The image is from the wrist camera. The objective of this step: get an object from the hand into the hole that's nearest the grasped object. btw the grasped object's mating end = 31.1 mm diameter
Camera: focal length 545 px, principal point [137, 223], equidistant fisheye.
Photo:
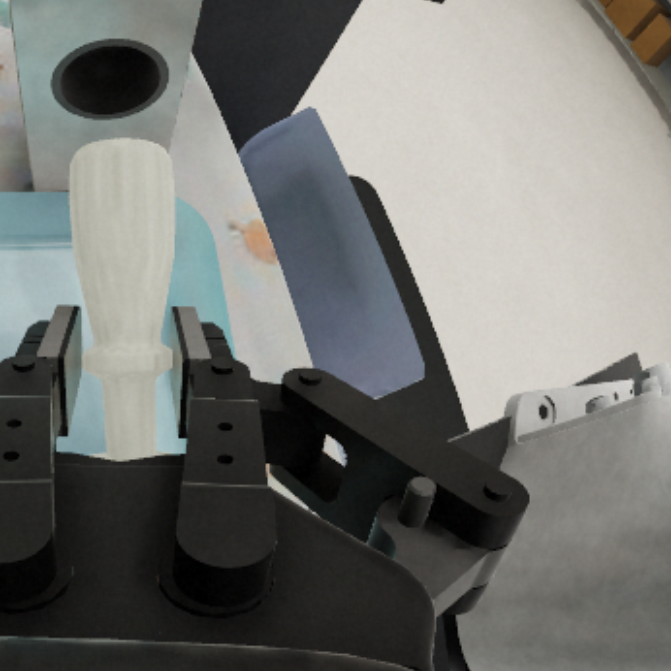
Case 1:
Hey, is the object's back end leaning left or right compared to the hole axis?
Left
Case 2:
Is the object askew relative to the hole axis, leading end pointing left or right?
Right
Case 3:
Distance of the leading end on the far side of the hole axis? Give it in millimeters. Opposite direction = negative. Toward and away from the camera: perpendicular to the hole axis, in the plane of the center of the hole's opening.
0.3
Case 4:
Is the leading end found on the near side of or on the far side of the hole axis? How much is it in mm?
Far side, 0.3 mm
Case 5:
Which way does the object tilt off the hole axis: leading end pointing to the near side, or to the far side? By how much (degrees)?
Near side, 17 degrees
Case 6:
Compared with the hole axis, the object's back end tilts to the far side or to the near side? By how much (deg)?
Far side, 17 degrees
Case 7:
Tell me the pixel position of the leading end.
[120, 152]
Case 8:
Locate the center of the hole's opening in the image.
[110, 82]
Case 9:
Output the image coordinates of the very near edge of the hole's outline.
[105, 46]
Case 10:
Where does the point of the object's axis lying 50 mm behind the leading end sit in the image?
[126, 321]
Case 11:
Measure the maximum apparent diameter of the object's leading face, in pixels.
93 px
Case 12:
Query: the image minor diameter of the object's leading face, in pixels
29 px
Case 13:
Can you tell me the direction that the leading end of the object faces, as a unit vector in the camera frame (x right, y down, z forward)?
[-0.04, -0.98, 0.18]
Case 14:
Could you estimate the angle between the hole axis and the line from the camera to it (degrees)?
47 degrees
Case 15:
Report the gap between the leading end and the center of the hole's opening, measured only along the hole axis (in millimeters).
28.5 mm
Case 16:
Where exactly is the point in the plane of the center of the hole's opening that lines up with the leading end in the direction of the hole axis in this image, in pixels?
[110, 83]
